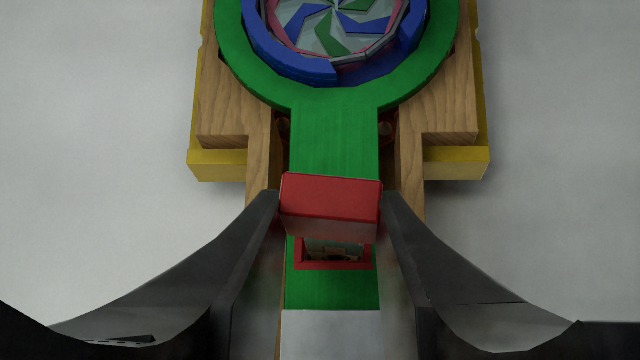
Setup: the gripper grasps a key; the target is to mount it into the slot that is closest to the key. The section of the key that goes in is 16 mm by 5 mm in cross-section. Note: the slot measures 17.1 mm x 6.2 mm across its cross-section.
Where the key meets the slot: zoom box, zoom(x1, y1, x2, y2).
zoom(280, 160, 410, 290)
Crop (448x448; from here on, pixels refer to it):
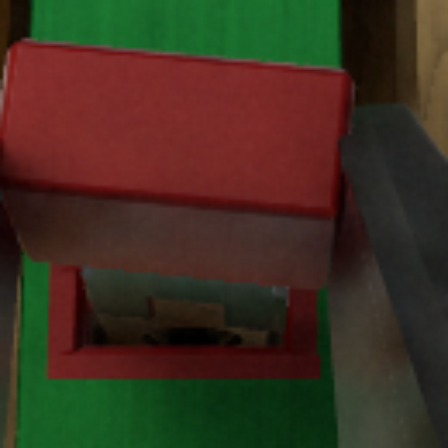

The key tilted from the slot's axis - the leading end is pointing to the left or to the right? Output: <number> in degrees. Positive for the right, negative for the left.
-1

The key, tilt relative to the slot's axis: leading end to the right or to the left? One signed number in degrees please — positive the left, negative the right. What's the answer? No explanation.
1

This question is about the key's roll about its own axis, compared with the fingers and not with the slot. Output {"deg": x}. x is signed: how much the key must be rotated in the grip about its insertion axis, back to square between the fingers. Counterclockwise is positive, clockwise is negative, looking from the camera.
{"deg": 5}

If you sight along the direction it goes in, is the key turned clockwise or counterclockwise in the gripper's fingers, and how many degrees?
Clockwise, 5 degrees

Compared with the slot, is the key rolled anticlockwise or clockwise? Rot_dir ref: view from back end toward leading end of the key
Clockwise

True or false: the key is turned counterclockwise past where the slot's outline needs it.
False

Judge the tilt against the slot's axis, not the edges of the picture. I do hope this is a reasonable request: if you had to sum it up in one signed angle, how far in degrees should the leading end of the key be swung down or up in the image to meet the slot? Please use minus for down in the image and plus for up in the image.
-2°

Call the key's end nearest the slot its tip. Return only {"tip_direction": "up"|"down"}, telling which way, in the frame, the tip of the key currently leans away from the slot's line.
{"tip_direction": "up"}
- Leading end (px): [192, 303]
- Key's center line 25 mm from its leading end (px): [184, 231]
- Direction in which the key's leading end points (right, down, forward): [0.05, 0.31, 0.95]

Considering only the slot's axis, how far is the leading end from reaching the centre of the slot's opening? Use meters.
Can't tell exactly from nearly end-on: probably 0.0000 to 0.0060 m. A side view would settle it.
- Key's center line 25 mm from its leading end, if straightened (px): [178, 217]
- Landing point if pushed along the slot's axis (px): [193, 310]
